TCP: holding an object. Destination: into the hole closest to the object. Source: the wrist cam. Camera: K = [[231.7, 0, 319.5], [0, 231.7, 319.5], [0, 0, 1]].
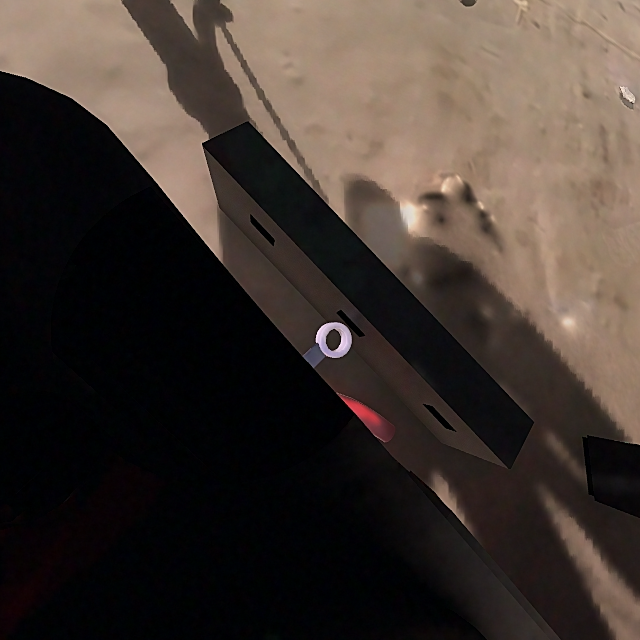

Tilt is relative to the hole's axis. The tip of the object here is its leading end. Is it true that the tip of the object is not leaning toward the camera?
No
